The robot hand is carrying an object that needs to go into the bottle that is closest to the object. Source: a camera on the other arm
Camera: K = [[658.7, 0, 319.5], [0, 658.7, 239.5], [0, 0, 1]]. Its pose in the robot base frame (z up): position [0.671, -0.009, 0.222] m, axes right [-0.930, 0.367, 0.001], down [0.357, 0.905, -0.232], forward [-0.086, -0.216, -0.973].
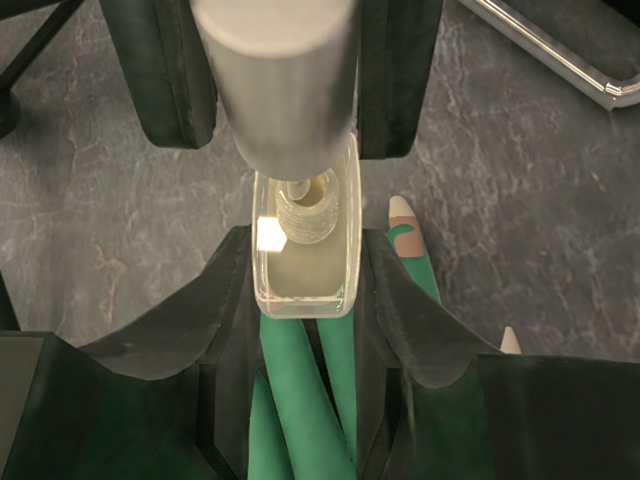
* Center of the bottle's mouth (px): (306, 187)
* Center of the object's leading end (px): (299, 193)
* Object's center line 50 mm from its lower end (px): (280, 27)
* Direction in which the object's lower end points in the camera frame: [0.01, 0.26, 0.97]
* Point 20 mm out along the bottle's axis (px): (304, 144)
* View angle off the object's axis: 19.0°
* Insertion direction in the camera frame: [0.00, 0.23, 0.97]
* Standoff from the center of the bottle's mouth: 1 mm
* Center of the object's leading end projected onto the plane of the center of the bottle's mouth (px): (299, 195)
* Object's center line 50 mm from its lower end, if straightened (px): (284, 39)
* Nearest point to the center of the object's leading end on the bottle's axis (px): (306, 184)
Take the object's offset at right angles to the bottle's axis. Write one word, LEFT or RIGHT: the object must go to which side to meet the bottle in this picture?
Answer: RIGHT
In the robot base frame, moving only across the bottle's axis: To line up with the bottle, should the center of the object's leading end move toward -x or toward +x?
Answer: -x
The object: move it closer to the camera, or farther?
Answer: Farther
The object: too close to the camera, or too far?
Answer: Too close
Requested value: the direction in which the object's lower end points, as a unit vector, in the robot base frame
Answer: [0.00, 0.03, -1.00]
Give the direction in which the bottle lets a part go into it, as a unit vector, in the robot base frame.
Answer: [0.00, 0.00, -1.00]
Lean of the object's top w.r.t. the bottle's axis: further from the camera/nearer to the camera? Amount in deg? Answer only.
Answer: Further, 1.5°
